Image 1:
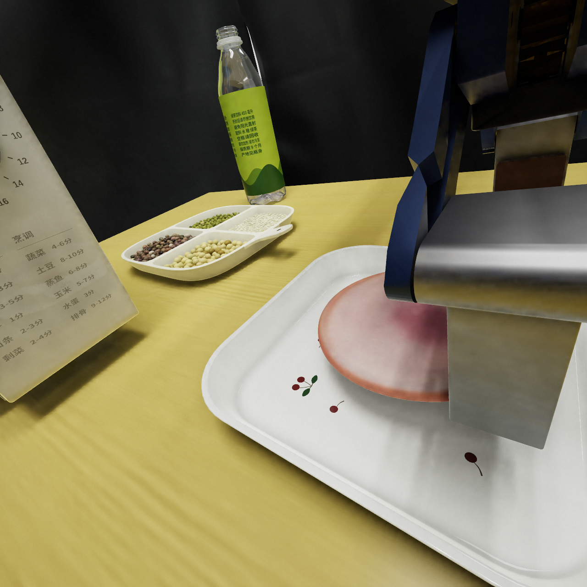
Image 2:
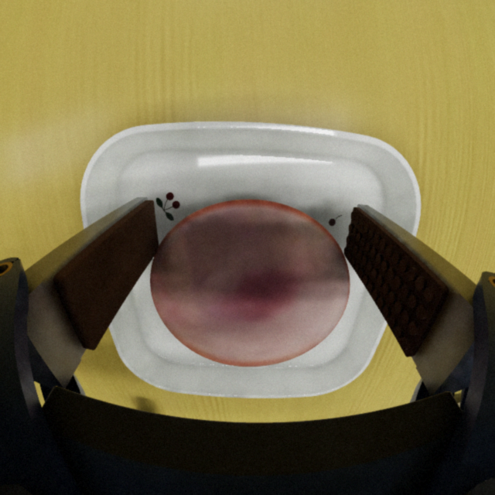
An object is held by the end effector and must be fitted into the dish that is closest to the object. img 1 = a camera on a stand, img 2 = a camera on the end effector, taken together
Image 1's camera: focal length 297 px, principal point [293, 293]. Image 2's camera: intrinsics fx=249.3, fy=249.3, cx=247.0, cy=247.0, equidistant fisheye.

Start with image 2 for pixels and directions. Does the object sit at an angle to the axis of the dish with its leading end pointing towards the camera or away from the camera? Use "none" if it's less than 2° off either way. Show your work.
If it were straight, the object would be seen about 34° from end-on
It's seen about 37° from end-on
Its rear end leans 37 - 34 = 3° away from the camera, so its leading end points towards the camera
Answer: towards
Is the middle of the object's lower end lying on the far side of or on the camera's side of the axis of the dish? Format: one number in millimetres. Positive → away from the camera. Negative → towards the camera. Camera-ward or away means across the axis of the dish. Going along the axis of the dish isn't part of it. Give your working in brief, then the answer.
Image 2: leading end at [249, 298], dish at [248, 305]
Image 1: leading end at [416, 321], dish at [402, 323]
Let g be the gap along the axis, d the offset away from image 2's camera, and s the offset to the right in image 2
s ≈ 0.7 mm
In image 2 it looks -2.9 mm out along the axis: 0.59 g + 0.81 d = -2.9
In image 1 it looks 5.5 mm across the axis (right is positive): -0.96 d - 0.27 s = 5.5
Solving: g = 3.2 mm, d = -5.9 mm
Answer: -5.9
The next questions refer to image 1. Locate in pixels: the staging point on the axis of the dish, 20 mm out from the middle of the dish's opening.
[402, 286]
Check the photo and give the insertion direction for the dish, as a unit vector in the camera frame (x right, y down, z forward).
[0.20, 0.83, 0.52]
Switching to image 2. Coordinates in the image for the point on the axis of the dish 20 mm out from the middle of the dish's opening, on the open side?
[248, 335]
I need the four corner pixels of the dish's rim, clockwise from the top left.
[79, 140], [426, 155], [352, 390], [133, 383]
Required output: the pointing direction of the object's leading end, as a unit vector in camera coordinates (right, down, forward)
[0.01, -0.43, 0.90]
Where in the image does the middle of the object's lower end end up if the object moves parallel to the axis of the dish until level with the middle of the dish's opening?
[249, 294]
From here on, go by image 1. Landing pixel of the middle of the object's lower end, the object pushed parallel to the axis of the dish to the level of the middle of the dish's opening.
[416, 327]
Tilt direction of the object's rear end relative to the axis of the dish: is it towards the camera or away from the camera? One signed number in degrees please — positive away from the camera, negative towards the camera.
1
